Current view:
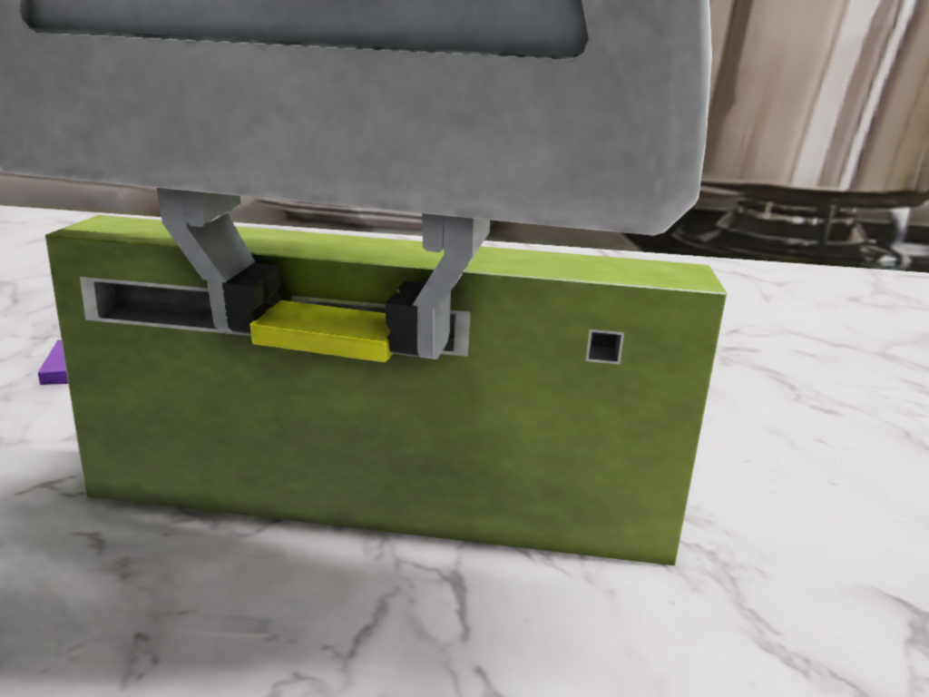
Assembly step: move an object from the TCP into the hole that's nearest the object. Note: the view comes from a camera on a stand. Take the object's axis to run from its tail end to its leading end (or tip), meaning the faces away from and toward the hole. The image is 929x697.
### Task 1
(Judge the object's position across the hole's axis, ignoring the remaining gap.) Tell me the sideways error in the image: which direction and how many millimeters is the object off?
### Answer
Left, 10 mm

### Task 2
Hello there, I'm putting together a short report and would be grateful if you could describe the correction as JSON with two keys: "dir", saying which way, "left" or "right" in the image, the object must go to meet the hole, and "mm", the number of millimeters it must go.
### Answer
{"dir": "right", "mm": 10}

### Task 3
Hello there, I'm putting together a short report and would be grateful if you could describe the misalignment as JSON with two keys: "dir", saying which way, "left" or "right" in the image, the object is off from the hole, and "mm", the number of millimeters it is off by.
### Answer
{"dir": "left", "mm": 10}

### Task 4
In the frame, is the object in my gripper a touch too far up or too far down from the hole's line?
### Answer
up

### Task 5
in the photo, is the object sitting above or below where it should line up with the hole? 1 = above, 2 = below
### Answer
1

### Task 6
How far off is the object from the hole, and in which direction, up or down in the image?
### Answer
5 mm up

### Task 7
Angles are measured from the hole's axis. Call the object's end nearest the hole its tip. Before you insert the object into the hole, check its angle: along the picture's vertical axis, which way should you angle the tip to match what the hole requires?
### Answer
Down

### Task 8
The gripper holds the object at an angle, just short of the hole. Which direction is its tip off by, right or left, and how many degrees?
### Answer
Right, 7.3 degrees
